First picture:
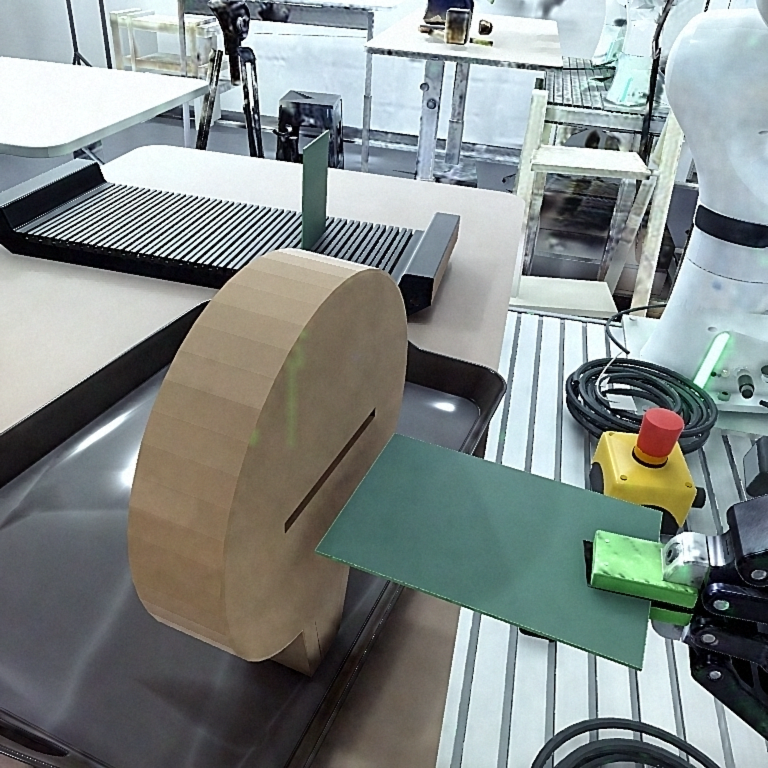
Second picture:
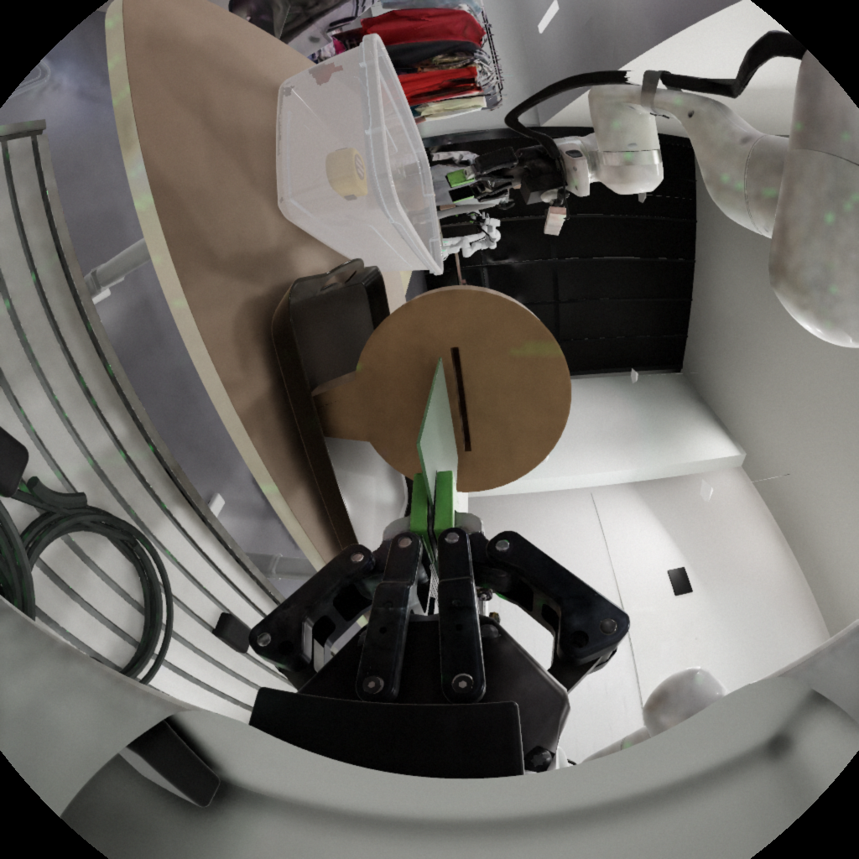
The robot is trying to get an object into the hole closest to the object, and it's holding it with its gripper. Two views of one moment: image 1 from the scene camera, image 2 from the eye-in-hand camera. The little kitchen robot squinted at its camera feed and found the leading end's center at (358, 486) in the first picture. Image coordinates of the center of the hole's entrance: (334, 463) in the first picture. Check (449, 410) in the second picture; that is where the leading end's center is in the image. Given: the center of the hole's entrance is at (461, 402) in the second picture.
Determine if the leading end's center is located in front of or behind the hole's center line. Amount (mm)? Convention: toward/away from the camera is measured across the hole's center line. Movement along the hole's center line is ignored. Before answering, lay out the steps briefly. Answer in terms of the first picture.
The first picture: leading end at (358, 486), hole at (334, 463)
The second picture: leading end at (449, 410), hole at (461, 402)
Let g be the gap along the axis, d the offset away from the first picture's camera, and s the offset downward in the first picture
s ≈ 5.8 mm
In the first picture it looks 12.5 mm out along the axis: 0.95 g + 0.32 d = 12.5
In the second picture it looks 6.5 mm out along the axis: 0.39 g + 0.78 d - 0.49 s = 6.5
Solving: g = 11.0 mm, d = 6.5 mm
Final answer: 6.5 mm behind
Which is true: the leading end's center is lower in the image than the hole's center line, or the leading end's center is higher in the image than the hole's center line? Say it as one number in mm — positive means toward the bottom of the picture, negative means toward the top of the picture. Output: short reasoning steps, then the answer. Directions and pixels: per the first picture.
Leading end at (358, 486), hole at (334, 463)
Gap along the axis ≈ 11.0 mm
Pushed straight in, it lands at (335, 478)
Its miss has a component of 14.0 px toward the bottom of the picture
Scale that way ≈ 2.39 px/mm
Offset = 14.0 / 2.39 = 5.9 mm
Final answer: 5.9
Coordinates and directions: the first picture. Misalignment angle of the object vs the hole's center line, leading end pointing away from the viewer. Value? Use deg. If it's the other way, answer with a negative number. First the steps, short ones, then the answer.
If it were straight, the object would be seen about 74° from end-on
It's seen about 73° from end-on
Its rear end leans 74 - 73 = 1° toward the viewer, so its leading end points away from the viewer
Final answer: 1
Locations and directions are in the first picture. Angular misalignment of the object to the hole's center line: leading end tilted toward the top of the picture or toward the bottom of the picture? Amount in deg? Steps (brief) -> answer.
Leading end at (358, 486)
50 mm back along its center line: (472, 523)
If it were straight, that would be at (471, 525)
The difference has a component of 2.0 px toward the top of the picture
At about 2.52 px/mm, that's 2.0 / 2.52 = 0.8 mm
Its rear end leans asin(0.8 / 50) = 1° that way, so its leading end points toward the bottom of the picture
Final answer: 1° down
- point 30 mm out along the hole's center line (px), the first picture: (401, 486)
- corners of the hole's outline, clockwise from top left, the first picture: (375, 406), (374, 416), (284, 534), (284, 523)
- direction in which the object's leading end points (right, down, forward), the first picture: [-0.92, -0.25, 0.30]
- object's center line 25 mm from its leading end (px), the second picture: (447, 425)
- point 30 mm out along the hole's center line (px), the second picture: (460, 419)
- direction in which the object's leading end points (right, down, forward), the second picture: [0.10, -0.45, 0.89]
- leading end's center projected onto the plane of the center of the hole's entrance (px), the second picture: (450, 404)
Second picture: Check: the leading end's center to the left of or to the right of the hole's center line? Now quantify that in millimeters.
8.3 mm left
